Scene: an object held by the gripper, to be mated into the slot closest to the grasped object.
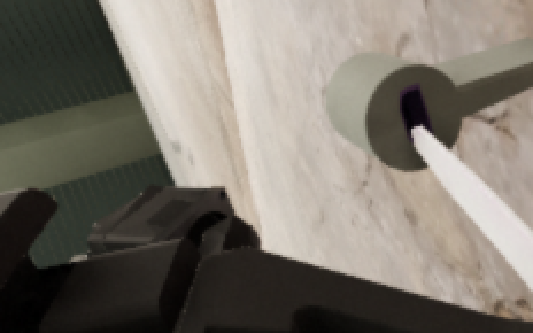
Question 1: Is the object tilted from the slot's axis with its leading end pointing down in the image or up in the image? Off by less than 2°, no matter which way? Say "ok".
Up
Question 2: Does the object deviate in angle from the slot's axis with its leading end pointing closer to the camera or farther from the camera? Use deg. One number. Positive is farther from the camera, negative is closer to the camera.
3
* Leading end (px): (415, 137)
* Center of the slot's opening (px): (416, 119)
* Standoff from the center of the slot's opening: 3.2 mm
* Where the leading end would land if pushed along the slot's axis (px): (410, 135)
